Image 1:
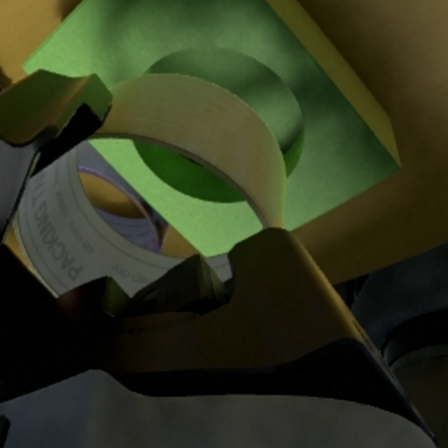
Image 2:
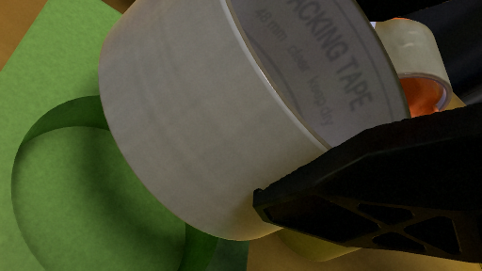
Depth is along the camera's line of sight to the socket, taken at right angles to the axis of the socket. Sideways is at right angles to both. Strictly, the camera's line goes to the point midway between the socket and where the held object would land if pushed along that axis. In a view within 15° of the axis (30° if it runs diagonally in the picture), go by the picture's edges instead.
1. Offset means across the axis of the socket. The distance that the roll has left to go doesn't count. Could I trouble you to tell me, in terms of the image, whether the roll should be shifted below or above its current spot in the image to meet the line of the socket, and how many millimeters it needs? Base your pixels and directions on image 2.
Below, 3 mm
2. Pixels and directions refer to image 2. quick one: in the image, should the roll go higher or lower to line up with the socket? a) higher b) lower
b
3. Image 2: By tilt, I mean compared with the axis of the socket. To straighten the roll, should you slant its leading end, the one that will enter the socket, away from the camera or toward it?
away
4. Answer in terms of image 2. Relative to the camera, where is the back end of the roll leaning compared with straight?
Away from the camera
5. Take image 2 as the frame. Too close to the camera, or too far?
Too far.
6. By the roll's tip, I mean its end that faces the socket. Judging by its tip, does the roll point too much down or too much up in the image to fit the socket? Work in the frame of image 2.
up
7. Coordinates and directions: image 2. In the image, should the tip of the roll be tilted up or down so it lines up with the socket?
down
